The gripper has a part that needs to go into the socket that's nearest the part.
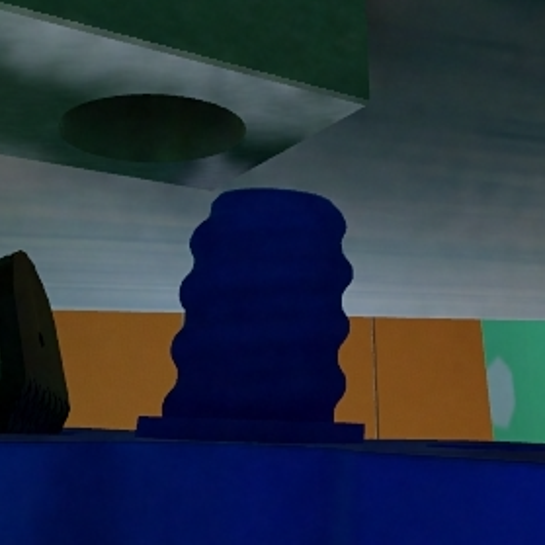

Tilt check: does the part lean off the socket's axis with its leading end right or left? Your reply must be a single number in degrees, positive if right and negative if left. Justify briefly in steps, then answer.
Leading end at x=278, y=201
30 mm back along its center line: x=251, y=456
If it were straight, that would be at x=274, y=455
The difference has a component of 21.3 px left
At about 8.53 px/mm, that's 21.3 / 8.53 = 2.5 mm
Its back end leans asin(2.5 / 30) = 5° that way, so its leading end points right
=> 5

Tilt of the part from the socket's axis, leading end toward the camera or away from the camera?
toward

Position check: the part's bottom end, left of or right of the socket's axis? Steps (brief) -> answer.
Leading end at x=278, y=201, socket at x=153, y=131
Gap along the axis ≈ 5.4 mm
Pushed straight in, it lands at x=278, y=162
Its miss has a component of 126.4 px right
Scale that way ≈ 7.7 px/mm
Offset = 126.4 / 7.7 = 16.4 mm
=> right

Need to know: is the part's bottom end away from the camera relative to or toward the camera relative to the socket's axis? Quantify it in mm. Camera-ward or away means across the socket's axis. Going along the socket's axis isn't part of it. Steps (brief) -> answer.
Leading end at x=278, y=201, socket at x=153, y=131
Gap along the axis ≈ 5.4 mm
Pushed straight in, it lands at x=278, y=162
Its miss has a component of 31.4 px away from the camera
Scale that way ≈ 2.74 px/mm
Offset = 31.4 / 2.74 = 11.5 mm
=> away, 11.5 mm
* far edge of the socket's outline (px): x=157, y=163
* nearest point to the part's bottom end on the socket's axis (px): x=149, y=173
